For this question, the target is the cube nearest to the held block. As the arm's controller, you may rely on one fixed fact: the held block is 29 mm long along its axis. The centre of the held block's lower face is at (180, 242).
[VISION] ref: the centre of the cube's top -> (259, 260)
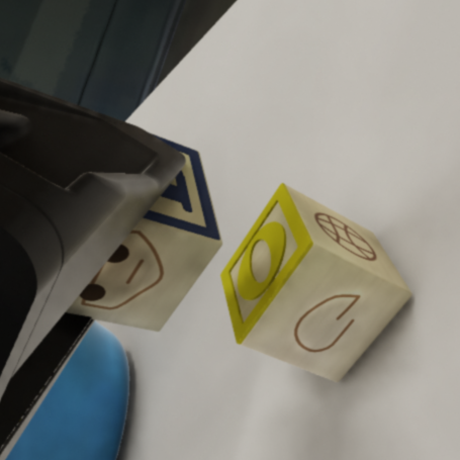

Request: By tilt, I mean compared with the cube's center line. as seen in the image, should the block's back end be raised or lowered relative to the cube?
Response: it should be raised.
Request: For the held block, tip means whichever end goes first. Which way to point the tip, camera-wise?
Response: Toward the camera.
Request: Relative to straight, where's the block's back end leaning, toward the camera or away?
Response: It's leaning toward the camera.
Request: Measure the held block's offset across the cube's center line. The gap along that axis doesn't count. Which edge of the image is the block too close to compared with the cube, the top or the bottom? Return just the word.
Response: bottom
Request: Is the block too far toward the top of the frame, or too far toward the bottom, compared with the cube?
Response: Too far toward the bottom
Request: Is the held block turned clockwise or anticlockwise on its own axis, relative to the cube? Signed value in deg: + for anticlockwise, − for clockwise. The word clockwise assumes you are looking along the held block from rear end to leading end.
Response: -12
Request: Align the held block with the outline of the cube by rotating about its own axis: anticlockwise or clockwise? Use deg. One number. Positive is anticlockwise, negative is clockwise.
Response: 12
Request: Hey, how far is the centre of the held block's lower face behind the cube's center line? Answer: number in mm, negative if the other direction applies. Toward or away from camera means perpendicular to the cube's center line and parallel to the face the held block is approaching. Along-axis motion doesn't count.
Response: 0.3
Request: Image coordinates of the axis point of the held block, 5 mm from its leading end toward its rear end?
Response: (159, 236)
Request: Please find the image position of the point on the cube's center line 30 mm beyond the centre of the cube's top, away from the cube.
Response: (140, 204)
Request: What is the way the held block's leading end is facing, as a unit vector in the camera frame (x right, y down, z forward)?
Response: [0.81, 0.18, 0.55]
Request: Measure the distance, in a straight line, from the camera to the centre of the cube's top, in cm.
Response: 15.0 cm
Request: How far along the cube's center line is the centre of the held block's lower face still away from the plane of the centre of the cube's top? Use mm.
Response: 18.9 mm
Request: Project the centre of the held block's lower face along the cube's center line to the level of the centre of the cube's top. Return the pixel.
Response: (252, 274)
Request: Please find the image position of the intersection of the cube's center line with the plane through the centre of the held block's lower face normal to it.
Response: (187, 226)
